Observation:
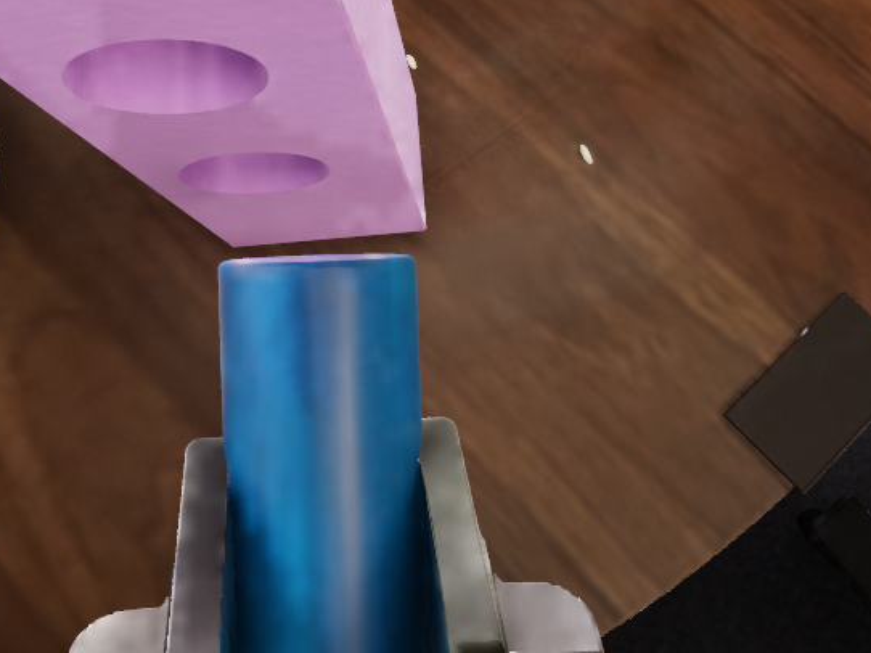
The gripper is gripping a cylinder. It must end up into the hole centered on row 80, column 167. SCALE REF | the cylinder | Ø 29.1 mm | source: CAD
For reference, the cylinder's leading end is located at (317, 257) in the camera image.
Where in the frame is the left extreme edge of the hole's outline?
(62, 82)
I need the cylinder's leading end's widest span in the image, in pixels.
198
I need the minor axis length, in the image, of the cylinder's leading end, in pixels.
7
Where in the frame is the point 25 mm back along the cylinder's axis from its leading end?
(322, 428)
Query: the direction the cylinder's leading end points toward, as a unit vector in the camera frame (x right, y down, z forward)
[-0.03, -1.00, 0.03]
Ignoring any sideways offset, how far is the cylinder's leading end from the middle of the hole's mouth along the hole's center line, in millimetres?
29 mm
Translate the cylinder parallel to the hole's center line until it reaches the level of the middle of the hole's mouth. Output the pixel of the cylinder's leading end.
(307, 76)
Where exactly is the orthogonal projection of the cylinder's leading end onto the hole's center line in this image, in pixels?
(169, 263)
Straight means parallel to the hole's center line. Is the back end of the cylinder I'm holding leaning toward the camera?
No.
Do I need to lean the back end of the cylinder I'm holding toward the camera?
Yes.
